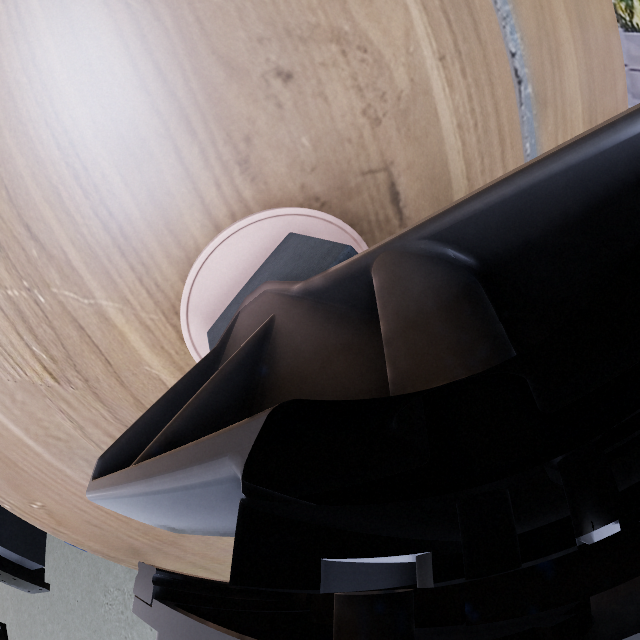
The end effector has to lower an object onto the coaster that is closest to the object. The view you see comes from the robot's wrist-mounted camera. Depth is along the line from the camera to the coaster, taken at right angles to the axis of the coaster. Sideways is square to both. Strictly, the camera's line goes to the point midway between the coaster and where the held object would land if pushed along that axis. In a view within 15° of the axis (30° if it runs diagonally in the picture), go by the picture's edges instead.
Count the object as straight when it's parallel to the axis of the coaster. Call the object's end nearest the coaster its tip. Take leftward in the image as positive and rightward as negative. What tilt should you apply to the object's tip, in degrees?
-5°
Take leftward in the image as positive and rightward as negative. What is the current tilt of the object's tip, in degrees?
5°
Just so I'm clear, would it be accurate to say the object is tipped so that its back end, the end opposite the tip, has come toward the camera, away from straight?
Yes
